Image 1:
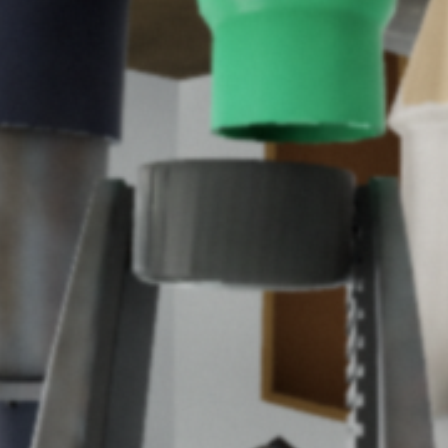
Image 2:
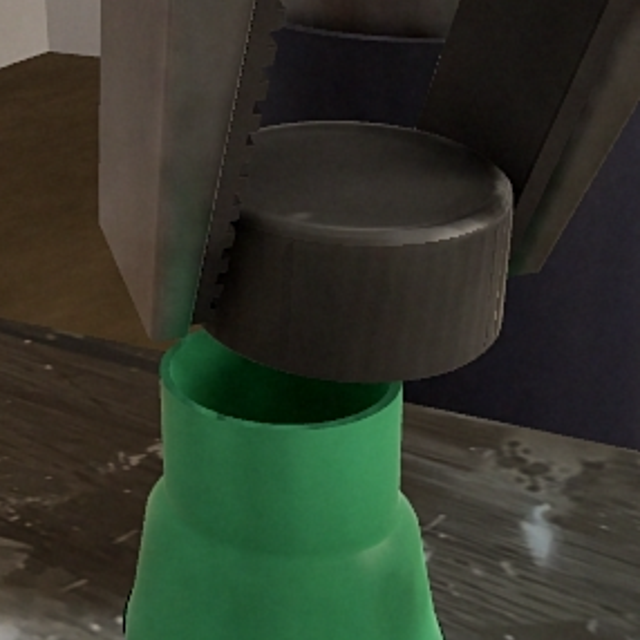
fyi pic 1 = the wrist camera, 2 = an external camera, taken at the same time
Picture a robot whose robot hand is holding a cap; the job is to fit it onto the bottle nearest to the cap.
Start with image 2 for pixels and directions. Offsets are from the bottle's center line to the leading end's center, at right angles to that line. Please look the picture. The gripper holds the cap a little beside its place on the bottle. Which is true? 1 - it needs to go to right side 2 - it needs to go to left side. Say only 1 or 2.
2

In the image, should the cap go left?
Yes

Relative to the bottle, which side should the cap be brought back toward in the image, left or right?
Left

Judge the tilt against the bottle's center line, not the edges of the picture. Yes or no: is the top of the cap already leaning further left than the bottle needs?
no

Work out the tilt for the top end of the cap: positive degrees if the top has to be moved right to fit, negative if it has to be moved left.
-2°

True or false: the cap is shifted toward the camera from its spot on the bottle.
False

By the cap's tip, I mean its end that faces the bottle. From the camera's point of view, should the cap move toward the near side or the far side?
Toward the near side.

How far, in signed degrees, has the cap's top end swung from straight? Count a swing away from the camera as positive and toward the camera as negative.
-4°

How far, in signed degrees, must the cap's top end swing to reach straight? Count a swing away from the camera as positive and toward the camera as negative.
+4°

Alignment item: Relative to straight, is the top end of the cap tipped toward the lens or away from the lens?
The top end is tipped 4° toward the lens.
